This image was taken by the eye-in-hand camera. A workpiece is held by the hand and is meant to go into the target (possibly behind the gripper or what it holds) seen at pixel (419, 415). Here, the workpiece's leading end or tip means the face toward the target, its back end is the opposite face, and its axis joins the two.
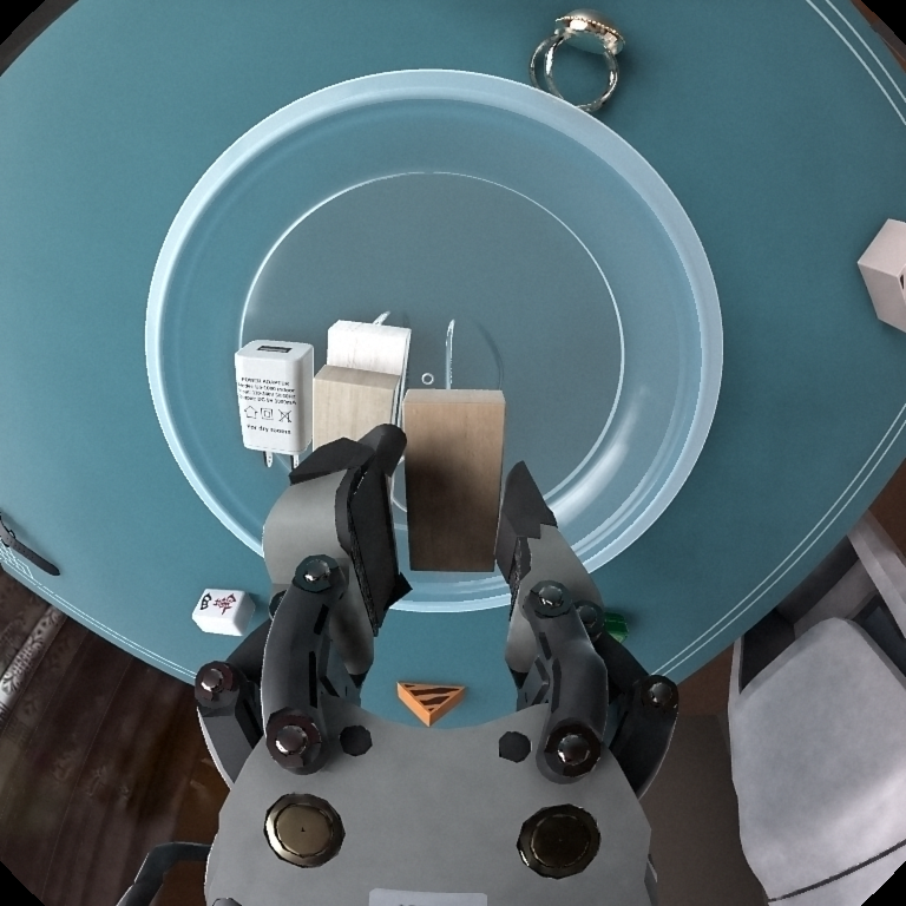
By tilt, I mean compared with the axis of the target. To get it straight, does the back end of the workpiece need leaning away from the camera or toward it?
Away from the camera
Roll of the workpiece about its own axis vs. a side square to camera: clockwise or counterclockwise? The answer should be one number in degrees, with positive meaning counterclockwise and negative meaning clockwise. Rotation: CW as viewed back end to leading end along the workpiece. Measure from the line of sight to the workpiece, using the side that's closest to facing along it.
1.1
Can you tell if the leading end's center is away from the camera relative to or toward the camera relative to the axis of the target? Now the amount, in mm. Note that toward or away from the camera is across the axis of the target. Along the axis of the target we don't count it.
Away, 13 mm
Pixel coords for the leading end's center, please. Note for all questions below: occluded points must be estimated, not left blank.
(453, 475)
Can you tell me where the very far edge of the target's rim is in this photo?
(406, 602)
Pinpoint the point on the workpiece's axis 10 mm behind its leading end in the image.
(453, 490)
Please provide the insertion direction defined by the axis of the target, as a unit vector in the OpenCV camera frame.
[0.02, -0.53, 0.85]
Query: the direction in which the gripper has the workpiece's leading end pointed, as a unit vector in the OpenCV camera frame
[0.02, -0.41, 0.91]
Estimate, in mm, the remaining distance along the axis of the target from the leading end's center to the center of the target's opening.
16 mm
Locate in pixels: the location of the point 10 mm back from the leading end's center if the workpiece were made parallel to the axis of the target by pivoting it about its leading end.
(453, 494)
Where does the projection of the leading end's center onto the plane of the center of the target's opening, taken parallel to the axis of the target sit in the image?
(454, 450)
